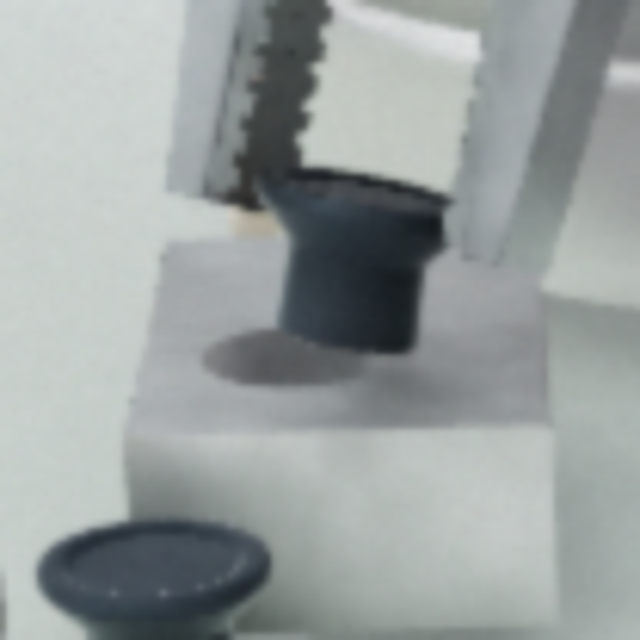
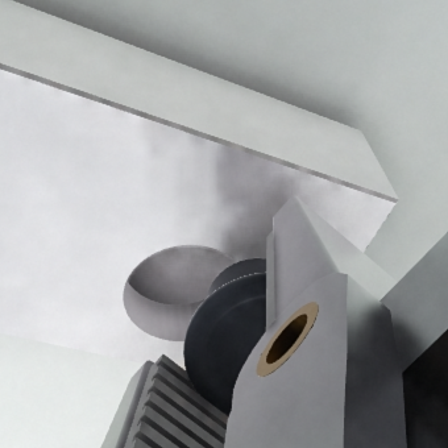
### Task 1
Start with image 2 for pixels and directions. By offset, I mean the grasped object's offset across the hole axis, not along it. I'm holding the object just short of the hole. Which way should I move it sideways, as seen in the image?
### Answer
Left.
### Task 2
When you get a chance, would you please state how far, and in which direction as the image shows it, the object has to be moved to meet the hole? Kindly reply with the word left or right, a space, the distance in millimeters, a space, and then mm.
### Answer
left 11 mm
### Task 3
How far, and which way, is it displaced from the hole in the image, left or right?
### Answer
11 mm right
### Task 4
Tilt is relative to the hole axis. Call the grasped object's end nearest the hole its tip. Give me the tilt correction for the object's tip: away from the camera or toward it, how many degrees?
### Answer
Toward the camera, 14°
